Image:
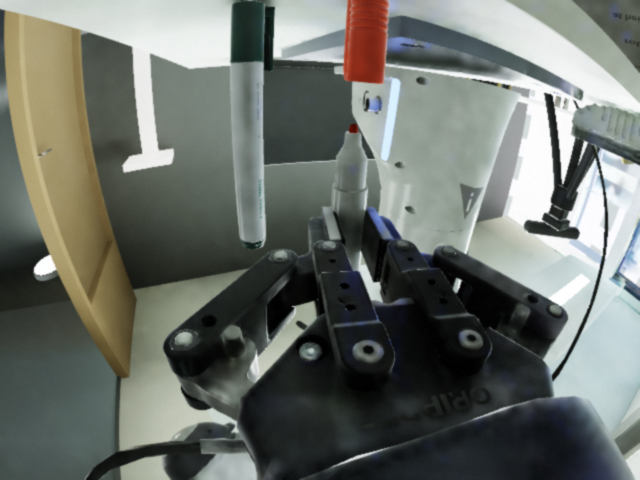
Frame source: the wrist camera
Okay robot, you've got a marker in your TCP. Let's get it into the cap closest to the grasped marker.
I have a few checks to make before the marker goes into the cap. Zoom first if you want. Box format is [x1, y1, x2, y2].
[280, 70, 400, 190]
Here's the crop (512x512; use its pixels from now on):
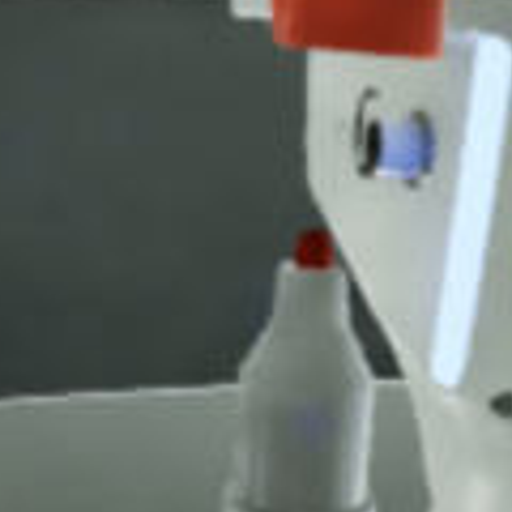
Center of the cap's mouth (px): (361, 51)
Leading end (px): (315, 229)
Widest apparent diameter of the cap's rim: 142 px
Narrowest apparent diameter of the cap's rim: 2 px
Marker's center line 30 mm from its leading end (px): (299, 493)
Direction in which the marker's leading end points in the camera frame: [0.02, -0.85, -0.53]
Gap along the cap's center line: 19.2 mm
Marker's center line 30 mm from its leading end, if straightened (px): (297, 495)
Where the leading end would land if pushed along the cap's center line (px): (325, 49)
